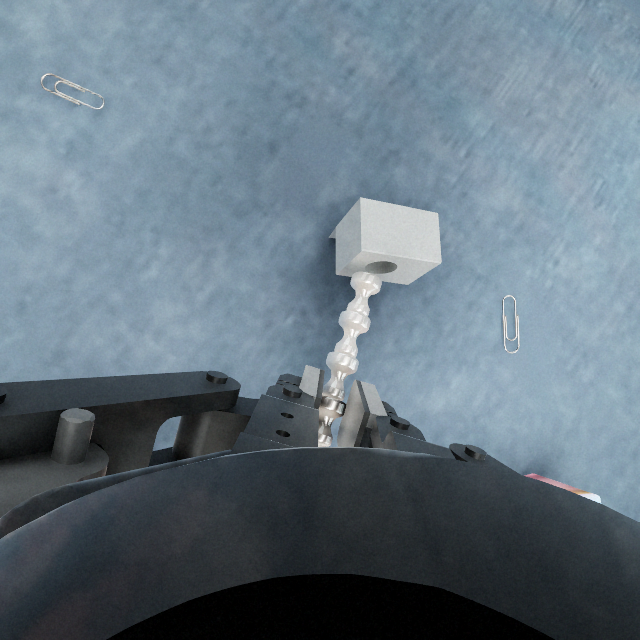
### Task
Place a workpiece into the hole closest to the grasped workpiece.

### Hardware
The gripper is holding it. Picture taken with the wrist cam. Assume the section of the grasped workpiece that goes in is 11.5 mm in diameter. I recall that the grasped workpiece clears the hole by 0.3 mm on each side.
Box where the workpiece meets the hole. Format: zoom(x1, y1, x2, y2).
zoom(310, 250, 470, 410)
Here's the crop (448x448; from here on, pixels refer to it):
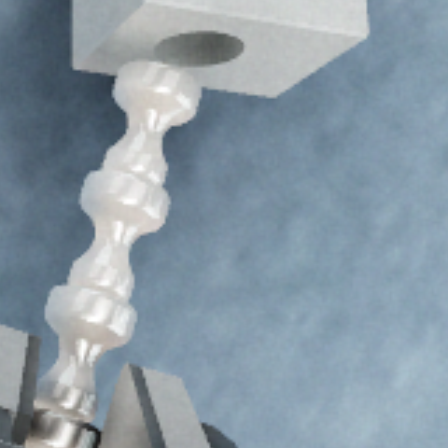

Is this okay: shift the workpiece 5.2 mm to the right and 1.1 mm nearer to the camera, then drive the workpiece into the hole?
Not yet. Swing the workpiece's rear end 16 deg to the right and 3 deg further from the camera, pivoting on its leading end. Then make that move, and guide it straight in.

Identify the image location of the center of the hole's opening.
[198, 49]

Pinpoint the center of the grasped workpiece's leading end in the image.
[161, 77]

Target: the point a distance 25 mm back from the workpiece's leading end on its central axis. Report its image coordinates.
[111, 248]

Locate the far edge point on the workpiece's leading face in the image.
[161, 95]

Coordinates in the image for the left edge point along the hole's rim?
[153, 51]

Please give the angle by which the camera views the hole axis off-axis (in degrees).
67

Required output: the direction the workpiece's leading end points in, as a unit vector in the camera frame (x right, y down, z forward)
[0.29, -0.91, 0.29]

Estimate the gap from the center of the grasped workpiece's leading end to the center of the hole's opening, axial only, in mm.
3.4

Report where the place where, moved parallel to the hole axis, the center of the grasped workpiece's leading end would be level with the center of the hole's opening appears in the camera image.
[160, 54]
